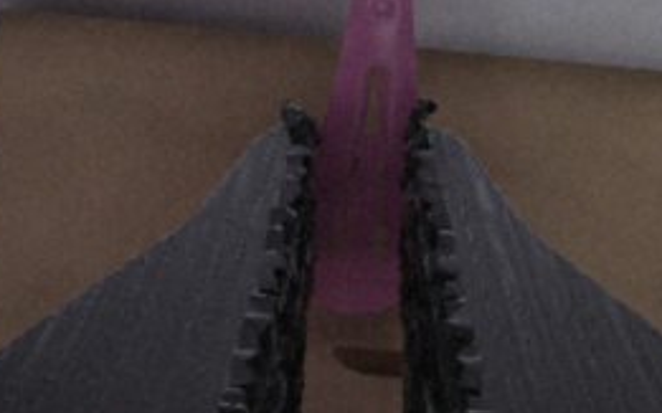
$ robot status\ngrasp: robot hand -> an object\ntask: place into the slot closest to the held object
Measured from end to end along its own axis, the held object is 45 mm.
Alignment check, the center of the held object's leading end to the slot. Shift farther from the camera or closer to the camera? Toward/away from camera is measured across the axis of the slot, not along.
closer
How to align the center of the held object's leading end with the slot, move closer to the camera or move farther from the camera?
closer
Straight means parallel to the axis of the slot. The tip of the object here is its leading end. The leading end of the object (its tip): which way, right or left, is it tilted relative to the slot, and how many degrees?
Right, 9.5°
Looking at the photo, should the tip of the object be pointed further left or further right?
It should be pointed further left.
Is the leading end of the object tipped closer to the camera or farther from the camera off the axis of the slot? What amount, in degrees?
18.0 deg closer
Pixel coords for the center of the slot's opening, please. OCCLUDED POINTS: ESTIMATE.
(393, 363)
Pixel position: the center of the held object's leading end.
(352, 312)
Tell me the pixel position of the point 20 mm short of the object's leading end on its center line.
(365, 181)
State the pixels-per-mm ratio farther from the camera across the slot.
8.4
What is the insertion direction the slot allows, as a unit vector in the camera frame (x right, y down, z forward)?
[-0.15, 0.45, 0.88]
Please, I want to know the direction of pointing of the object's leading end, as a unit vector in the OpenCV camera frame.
[-0.09, 0.73, 0.68]
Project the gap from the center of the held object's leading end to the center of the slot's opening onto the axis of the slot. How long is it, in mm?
5.9 mm
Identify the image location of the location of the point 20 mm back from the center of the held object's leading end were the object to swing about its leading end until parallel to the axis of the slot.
(377, 239)
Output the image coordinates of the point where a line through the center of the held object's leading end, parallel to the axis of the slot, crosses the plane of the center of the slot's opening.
(346, 332)
